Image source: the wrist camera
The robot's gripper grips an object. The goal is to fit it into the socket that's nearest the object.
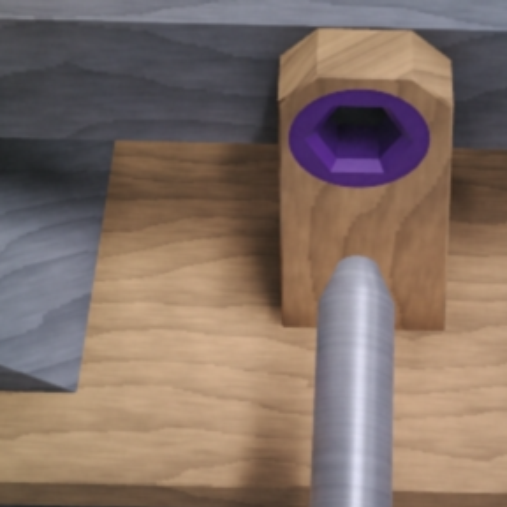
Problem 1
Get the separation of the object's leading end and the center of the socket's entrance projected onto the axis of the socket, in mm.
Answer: 24.1 mm
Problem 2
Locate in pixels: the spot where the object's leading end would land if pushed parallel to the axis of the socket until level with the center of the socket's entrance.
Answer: (358, 100)
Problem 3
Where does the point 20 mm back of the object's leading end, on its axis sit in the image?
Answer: (352, 441)
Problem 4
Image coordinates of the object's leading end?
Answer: (357, 263)
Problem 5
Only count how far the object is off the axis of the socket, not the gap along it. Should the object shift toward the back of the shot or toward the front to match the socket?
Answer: Toward the back
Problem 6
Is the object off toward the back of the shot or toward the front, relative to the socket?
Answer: Toward the front
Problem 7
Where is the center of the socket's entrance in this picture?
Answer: (359, 139)
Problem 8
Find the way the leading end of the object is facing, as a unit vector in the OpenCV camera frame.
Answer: [0.04, -0.90, 0.43]
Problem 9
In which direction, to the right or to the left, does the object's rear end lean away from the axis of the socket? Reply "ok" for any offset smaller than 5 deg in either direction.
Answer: ok
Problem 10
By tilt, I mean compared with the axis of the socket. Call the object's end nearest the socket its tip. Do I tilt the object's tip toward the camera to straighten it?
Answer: No.
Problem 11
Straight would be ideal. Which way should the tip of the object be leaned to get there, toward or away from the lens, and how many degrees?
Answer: Away from the lens, 10°
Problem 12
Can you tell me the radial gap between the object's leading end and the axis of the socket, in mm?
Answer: 6.5 mm
